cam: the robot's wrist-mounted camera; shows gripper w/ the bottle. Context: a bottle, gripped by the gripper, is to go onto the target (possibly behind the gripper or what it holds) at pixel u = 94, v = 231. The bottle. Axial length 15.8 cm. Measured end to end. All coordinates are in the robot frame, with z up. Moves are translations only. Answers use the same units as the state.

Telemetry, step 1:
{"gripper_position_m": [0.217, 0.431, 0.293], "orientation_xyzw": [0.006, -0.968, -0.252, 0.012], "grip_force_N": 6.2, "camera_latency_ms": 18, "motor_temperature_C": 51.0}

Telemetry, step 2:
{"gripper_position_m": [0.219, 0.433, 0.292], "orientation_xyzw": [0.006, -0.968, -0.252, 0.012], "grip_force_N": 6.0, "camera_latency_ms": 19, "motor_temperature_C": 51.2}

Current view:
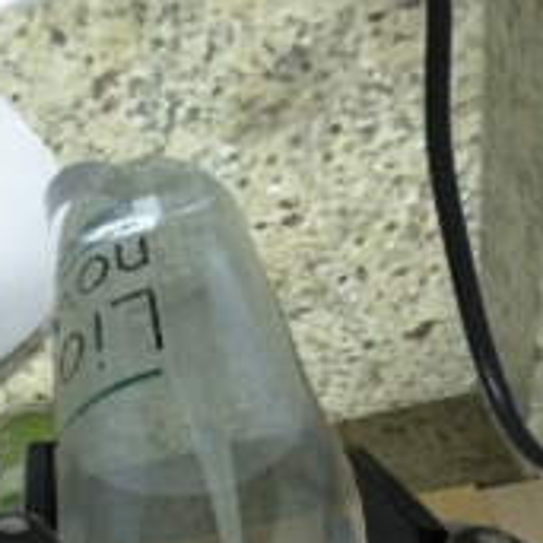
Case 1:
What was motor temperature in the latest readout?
51.2 C
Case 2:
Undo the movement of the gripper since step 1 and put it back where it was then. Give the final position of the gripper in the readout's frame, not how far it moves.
[0.217, 0.431, 0.293]
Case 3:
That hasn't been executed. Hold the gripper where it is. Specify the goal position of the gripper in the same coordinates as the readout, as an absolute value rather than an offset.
[0.219, 0.433, 0.292]
